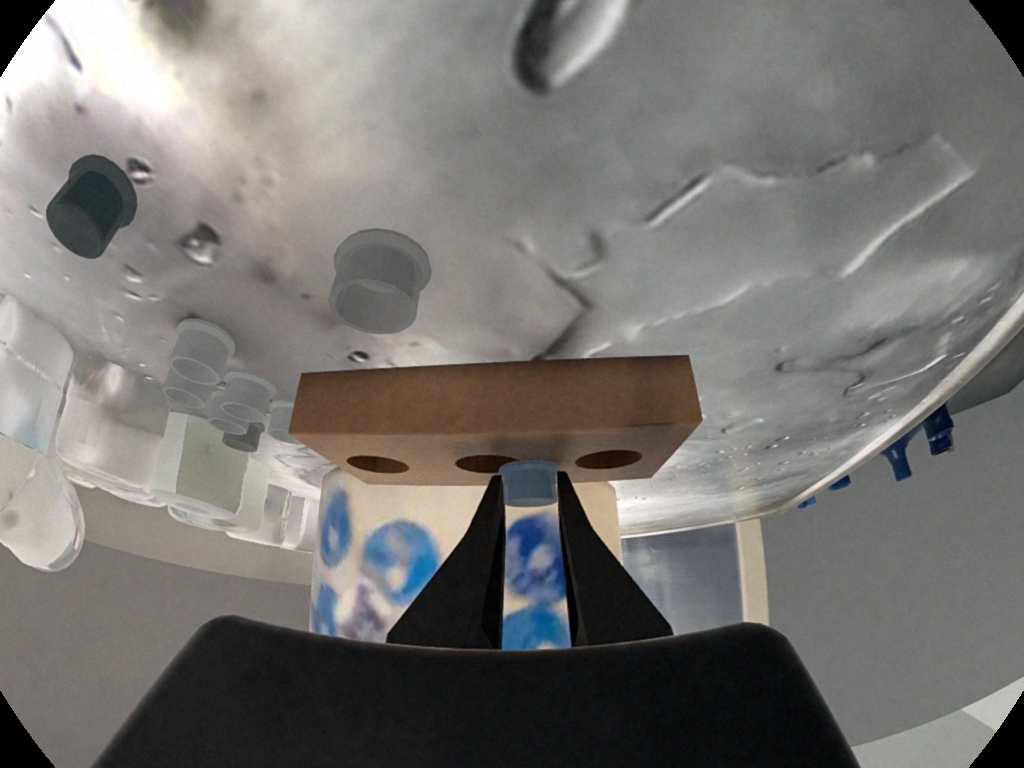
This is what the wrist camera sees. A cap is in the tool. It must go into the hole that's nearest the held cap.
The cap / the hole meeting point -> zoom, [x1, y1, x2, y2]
[450, 390, 720, 660]
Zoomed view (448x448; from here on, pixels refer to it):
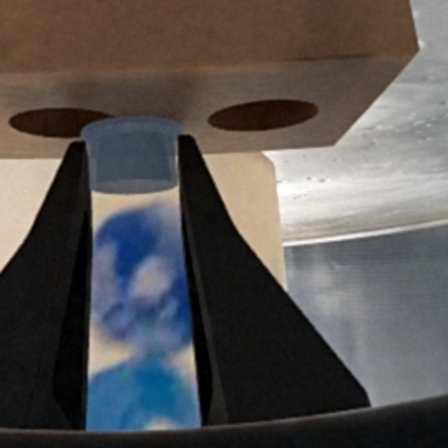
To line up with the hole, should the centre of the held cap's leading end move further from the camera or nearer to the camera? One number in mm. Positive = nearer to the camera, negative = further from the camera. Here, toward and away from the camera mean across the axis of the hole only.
1.9
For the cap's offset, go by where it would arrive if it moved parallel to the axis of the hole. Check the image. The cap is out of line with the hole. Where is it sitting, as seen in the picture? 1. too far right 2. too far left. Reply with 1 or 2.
1
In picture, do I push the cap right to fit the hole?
No
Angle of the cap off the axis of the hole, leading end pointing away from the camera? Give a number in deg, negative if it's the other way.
0
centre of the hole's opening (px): (64, 124)
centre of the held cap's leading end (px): (131, 130)
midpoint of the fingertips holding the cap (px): (133, 153)
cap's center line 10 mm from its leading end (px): (133, 173)
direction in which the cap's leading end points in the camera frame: [-0.02, -0.89, 0.46]
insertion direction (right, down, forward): [0.00, -0.89, 0.46]
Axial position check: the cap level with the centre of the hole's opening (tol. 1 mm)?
yes
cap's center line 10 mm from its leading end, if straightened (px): (132, 173)
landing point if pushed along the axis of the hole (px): (131, 126)
